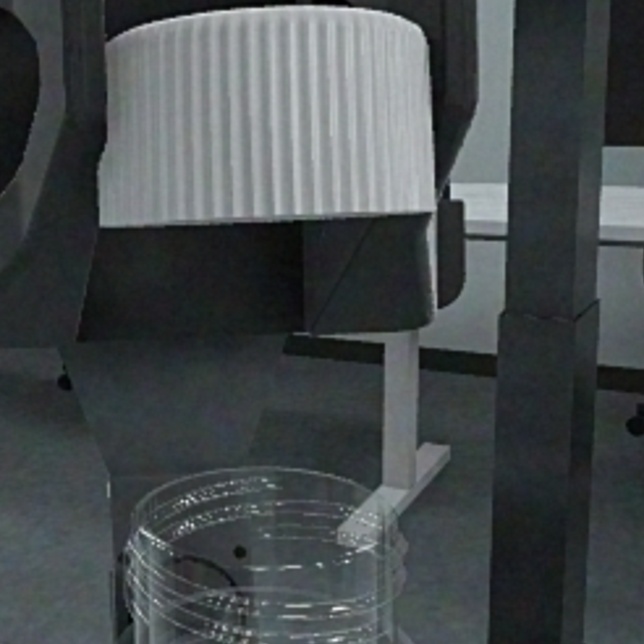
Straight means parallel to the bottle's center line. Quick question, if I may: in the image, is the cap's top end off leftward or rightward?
It is off 2° leftward.
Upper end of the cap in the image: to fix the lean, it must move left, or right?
right
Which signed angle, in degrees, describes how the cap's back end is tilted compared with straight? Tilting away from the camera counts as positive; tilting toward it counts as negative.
+8°
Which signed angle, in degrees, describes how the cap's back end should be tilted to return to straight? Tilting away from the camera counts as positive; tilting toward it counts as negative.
-8°
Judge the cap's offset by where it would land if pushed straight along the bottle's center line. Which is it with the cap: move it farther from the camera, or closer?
Move it farther from the camera, 3 mm.
